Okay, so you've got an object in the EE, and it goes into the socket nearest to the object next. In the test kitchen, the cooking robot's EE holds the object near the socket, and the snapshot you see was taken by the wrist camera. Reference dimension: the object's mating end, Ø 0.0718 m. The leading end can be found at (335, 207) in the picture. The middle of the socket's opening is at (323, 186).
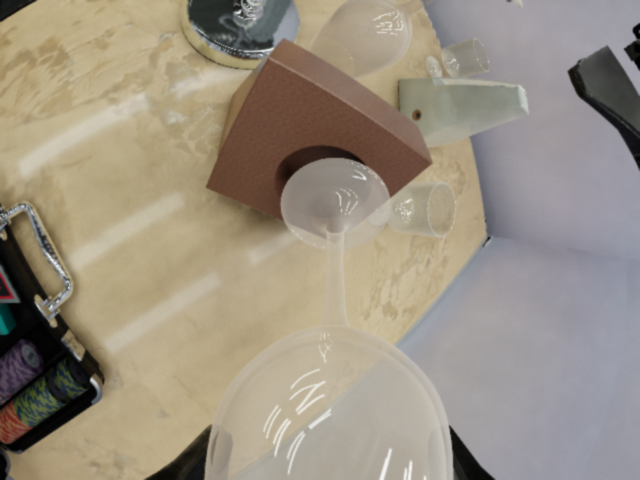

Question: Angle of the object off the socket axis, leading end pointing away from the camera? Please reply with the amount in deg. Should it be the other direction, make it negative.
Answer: 14.2
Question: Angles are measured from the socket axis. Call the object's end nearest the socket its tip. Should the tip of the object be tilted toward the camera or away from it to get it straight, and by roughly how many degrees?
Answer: Toward the camera, 14.2°
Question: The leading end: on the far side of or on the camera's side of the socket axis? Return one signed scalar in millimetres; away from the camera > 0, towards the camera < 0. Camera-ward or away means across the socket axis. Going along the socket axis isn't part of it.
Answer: -10.9
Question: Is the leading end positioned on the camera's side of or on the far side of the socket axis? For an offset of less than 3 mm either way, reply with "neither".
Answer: Camera's side
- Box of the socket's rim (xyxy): [274, 145, 372, 218]
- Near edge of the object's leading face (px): (338, 157)
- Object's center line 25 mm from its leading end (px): (335, 230)
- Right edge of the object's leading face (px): (388, 210)
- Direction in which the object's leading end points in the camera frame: [0.05, -0.63, 0.77]
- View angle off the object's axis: 32.7°
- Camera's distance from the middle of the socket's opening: 21.4 cm
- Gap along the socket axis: 32.2 mm
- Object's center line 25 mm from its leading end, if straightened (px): (334, 237)
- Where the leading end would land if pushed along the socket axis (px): (336, 175)
